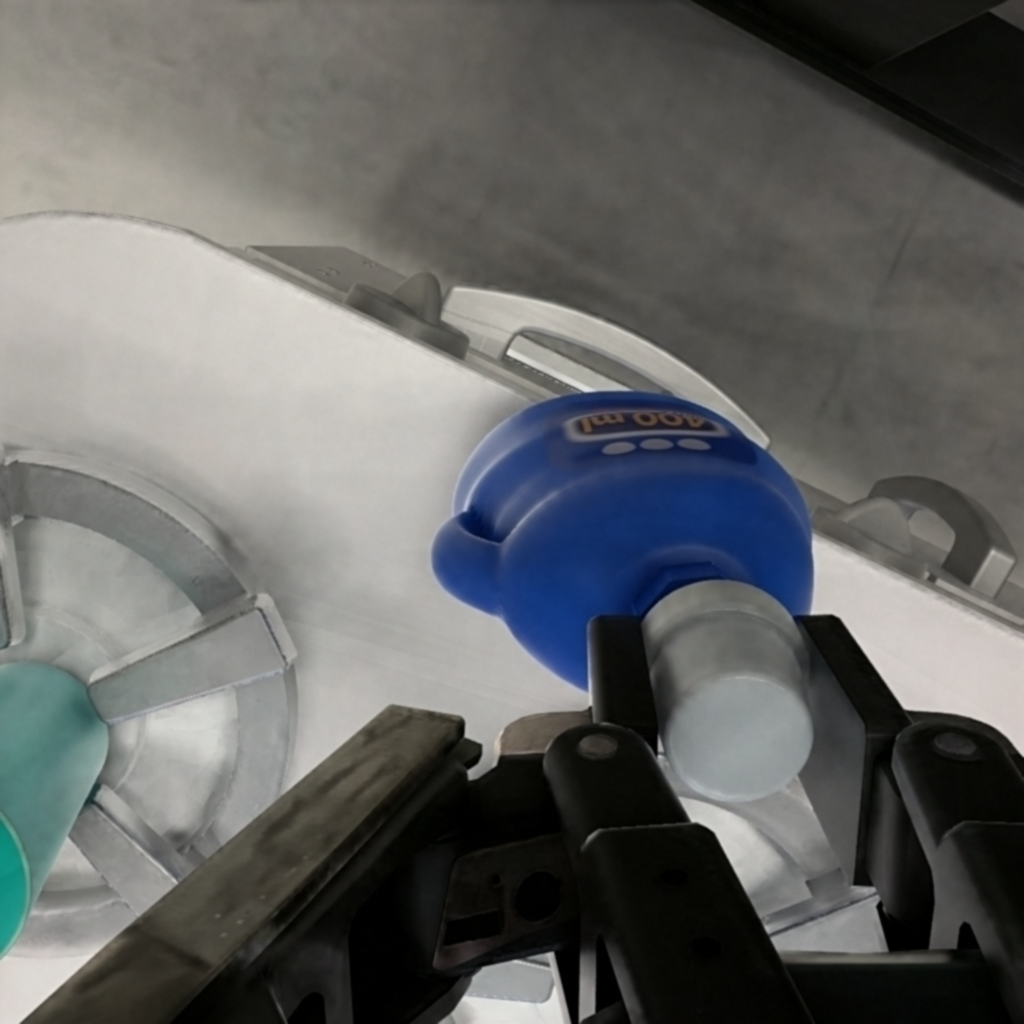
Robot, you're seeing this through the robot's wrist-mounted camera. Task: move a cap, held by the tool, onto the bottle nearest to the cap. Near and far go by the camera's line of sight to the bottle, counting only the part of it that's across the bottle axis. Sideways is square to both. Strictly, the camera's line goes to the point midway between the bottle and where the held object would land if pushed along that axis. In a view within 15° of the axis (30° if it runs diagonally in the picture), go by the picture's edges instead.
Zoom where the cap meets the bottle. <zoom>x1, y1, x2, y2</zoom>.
<zoom>580, 530, 840, 790</zoom>
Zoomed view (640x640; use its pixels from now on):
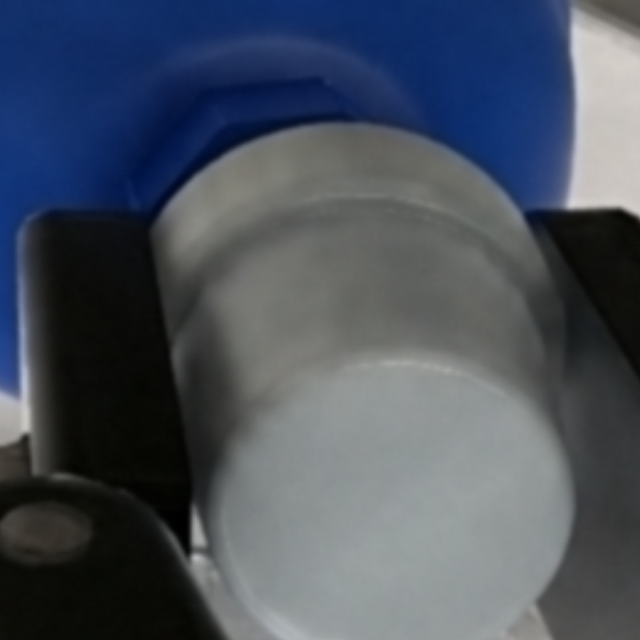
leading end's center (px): (333, 313)
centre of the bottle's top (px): (295, 257)
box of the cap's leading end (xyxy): [125, 120, 545, 496]
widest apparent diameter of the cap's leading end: 423 px
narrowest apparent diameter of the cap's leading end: 376 px
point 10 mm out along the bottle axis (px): (328, 311)
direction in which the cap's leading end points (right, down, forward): [0.05, -0.33, 0.94]
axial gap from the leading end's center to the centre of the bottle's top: 10.4 mm
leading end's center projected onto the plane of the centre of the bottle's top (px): (299, 256)
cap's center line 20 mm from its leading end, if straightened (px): (413, 443)

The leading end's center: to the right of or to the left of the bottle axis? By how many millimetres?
right, 0.2 mm

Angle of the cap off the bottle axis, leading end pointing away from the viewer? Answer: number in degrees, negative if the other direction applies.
-3

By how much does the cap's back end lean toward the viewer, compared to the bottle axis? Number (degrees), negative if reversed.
-3
